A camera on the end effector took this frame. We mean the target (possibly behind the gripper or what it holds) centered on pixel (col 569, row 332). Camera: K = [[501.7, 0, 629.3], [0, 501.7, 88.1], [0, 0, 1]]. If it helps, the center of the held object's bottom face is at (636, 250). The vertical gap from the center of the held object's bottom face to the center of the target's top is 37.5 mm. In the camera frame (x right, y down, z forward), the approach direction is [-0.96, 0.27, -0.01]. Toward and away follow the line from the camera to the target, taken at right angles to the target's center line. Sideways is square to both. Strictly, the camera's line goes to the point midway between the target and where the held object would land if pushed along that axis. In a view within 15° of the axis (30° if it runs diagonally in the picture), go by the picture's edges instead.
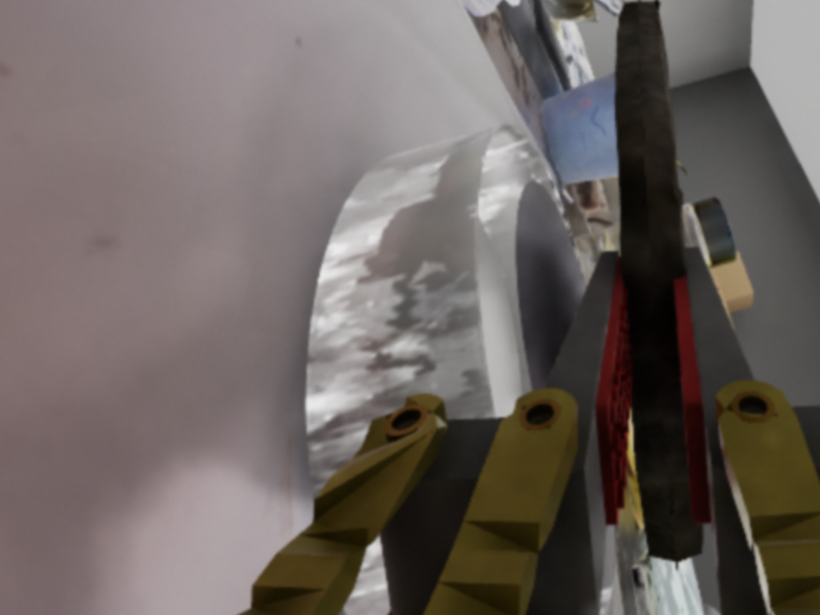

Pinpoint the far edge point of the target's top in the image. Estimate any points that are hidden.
(593, 318)
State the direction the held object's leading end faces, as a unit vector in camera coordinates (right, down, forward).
[-1.00, 0.07, 0.05]
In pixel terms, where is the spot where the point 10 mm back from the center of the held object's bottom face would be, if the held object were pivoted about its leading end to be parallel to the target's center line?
(658, 244)
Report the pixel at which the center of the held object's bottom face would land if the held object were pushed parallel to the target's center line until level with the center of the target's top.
(552, 274)
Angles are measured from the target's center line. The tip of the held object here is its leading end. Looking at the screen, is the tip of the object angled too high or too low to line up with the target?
Too high
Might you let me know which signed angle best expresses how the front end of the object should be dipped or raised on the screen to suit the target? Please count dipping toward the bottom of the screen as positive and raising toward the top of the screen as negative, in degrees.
+12°
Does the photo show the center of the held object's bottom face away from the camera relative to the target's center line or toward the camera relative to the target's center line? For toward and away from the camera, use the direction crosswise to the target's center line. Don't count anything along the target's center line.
Toward
